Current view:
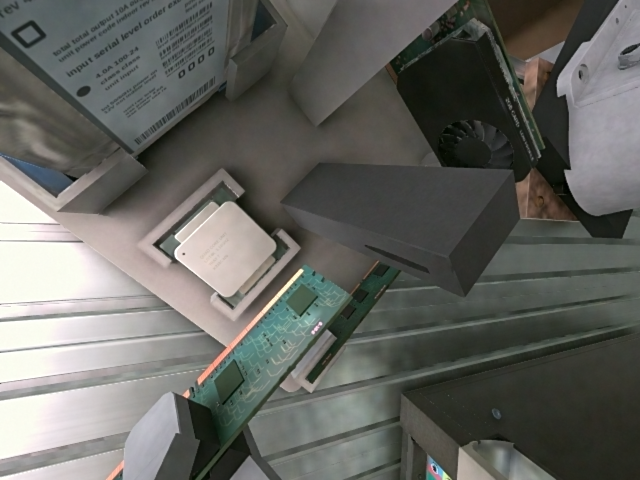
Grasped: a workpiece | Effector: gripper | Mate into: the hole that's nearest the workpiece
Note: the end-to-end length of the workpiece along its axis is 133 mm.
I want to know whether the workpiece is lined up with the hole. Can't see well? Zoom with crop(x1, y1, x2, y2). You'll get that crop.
crop(190, 170, 500, 480)
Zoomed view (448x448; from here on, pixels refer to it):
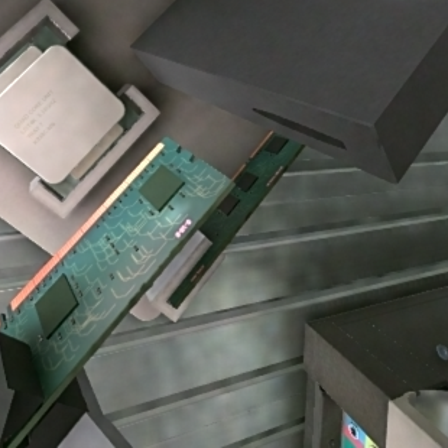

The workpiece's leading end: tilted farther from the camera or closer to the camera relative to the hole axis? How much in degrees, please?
0°

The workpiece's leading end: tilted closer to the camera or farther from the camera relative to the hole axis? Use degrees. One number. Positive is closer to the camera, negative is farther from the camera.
0

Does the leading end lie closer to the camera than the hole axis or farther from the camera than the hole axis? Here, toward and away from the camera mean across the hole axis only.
closer

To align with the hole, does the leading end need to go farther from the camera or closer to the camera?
farther

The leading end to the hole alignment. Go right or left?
right

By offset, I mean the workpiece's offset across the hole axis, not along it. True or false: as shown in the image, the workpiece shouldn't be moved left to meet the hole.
True
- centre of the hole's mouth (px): (293, 125)
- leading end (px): (196, 157)
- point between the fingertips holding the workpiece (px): (1, 363)
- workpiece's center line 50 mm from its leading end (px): (53, 318)
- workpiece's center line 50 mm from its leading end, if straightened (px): (55, 320)
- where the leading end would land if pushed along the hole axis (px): (254, 90)
